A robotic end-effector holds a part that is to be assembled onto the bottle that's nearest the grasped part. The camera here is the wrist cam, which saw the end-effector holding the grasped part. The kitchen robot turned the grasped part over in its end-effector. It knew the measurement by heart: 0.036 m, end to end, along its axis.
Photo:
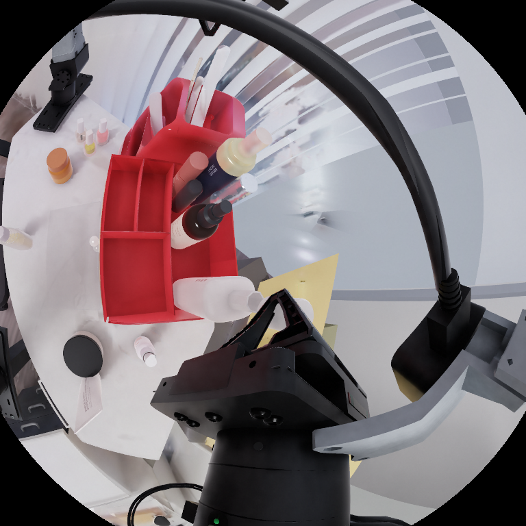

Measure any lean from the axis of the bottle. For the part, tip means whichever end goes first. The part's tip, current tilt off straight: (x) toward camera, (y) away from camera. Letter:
y
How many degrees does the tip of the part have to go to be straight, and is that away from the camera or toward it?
7°, toward the camera
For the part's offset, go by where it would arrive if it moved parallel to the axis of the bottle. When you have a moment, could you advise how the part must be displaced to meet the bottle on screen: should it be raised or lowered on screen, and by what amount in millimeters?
Raised, 7 mm
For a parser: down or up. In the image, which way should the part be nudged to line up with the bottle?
up
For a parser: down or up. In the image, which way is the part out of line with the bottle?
down
